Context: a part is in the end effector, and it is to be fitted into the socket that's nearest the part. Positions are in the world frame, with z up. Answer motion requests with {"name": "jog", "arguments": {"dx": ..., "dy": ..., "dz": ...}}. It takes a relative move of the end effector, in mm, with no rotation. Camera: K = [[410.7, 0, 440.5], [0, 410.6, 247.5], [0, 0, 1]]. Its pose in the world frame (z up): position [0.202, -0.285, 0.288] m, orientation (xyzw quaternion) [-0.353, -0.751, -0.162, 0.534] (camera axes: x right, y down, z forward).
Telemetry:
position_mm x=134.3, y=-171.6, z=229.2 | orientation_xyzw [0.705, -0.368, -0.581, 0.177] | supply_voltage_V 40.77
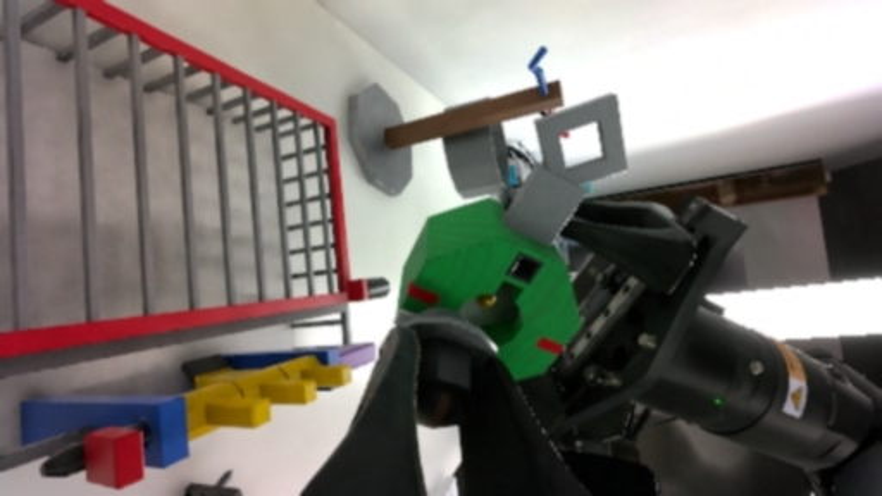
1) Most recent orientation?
[0.705, -0.368, -0.581, 0.177]
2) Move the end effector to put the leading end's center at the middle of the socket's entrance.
{"name": "jog", "arguments": {"dx": -6.9, "dy": 7.6, "dz": 16.2}}
